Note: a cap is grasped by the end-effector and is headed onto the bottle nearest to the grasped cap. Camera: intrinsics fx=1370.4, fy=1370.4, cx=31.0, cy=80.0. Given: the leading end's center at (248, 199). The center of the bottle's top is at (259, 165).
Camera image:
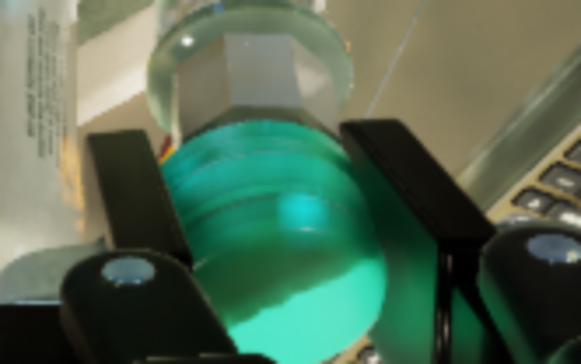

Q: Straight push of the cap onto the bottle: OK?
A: Not yet. Tilt the cap's back end 5.1° left, pivoting on its leading end. Move the cap 1.8 mm right. Then slide it straight on.
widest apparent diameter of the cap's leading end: 222 px
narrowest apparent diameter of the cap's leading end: 150 px
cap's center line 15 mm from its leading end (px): (272, 297)
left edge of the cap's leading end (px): (139, 218)
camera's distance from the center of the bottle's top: 16.8 cm
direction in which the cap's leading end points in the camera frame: [-0.06, -0.65, 0.76]
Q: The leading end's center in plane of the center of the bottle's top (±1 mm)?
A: no
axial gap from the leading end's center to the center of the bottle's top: 5.1 mm
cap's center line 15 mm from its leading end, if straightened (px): (260, 299)
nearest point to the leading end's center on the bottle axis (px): (263, 196)
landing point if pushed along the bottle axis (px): (244, 168)
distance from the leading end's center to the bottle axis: 1.8 mm
